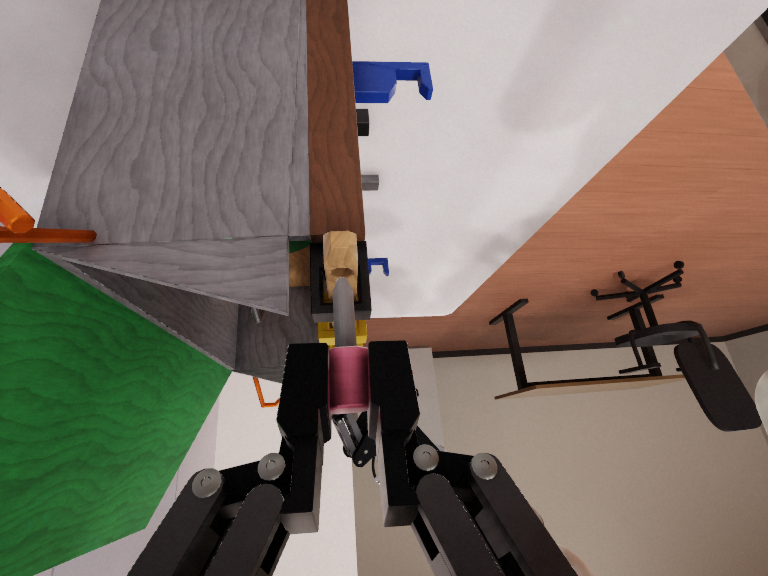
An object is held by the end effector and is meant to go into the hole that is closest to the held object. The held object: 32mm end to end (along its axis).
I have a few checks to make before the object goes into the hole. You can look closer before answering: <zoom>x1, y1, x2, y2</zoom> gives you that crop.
<zoom>240, 190, 460, 410</zoom>
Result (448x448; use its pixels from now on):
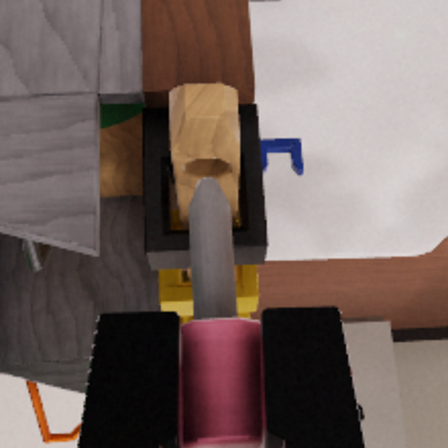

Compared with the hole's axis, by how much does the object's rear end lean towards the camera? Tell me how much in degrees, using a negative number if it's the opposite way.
1

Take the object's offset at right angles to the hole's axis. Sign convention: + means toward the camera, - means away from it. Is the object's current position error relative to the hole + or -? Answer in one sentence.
The error is +.

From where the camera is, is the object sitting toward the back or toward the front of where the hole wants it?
front
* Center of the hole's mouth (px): (206, 168)
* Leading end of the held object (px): (207, 179)
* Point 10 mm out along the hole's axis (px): (210, 238)
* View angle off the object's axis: 66°
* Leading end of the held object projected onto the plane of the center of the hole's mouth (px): (205, 140)
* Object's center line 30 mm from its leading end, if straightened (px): (220, 431)
